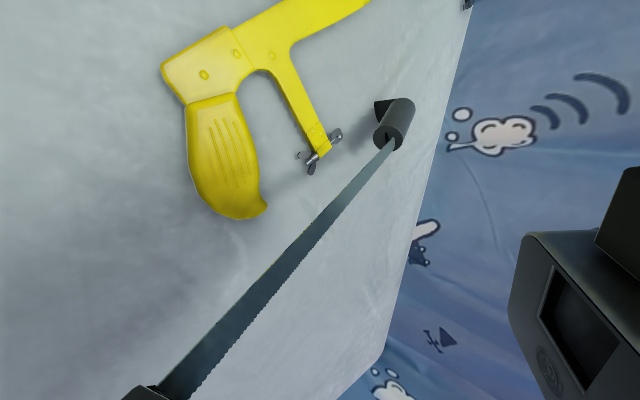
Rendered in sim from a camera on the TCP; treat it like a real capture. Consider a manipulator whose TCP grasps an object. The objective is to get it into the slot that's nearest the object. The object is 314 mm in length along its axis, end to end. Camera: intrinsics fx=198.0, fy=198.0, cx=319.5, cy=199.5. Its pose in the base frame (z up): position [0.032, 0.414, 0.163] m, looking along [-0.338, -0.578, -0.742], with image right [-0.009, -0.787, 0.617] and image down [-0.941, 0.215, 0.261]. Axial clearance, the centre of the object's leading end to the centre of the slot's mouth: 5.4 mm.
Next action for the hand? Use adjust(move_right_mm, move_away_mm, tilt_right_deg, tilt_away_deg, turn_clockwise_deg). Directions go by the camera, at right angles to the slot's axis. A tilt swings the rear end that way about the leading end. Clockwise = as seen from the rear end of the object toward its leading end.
adjust(-6.9, 4.2, 7, 12, 0)
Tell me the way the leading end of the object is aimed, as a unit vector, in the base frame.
[0.27, -0.92, -0.29]
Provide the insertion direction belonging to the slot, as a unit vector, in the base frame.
[0.49, -0.82, -0.30]
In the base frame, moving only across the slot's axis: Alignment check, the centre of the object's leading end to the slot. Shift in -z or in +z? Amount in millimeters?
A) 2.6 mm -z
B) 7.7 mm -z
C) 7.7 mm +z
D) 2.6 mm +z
B
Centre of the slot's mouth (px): (387, 139)
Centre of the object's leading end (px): (394, 141)
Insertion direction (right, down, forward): [0.46, -0.71, 0.53]
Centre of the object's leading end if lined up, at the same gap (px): (385, 142)
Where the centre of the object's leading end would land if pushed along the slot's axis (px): (396, 138)
